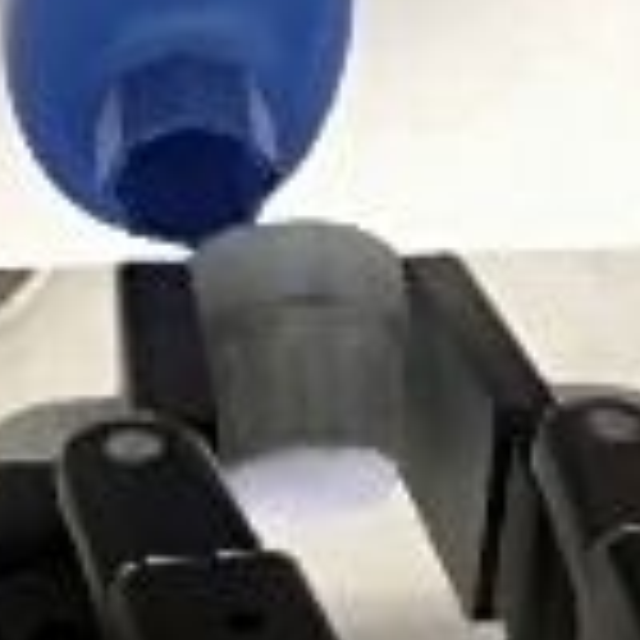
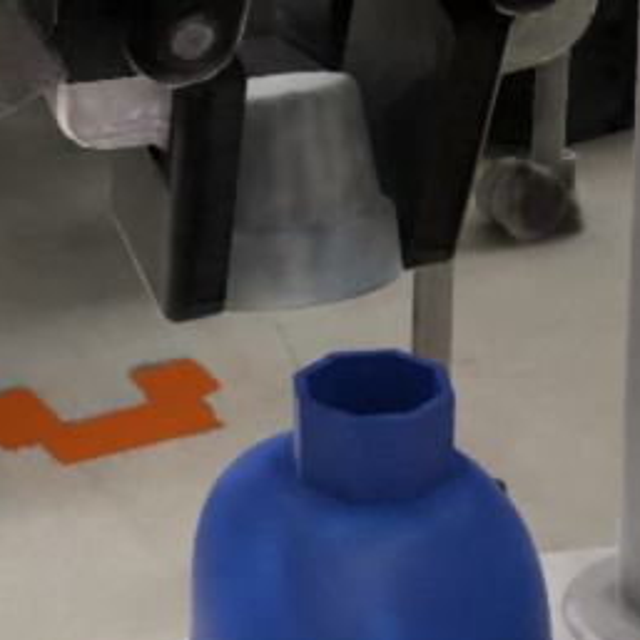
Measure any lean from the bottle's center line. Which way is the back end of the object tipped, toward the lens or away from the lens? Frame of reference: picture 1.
Away from the lens

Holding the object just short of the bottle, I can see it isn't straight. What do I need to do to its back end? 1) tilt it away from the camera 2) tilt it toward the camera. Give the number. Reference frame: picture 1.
2

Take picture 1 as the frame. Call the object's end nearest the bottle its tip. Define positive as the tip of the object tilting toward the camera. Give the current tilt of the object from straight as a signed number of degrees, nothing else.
15

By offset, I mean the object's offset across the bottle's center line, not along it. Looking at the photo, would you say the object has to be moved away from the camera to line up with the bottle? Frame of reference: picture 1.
No

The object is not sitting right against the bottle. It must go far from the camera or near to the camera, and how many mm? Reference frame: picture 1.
Near to the camera, by 2.5 mm.

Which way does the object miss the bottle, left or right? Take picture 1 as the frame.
right

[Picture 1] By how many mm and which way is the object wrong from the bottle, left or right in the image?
9.1 mm right

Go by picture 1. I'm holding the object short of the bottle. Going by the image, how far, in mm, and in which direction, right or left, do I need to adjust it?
9.1 mm, left
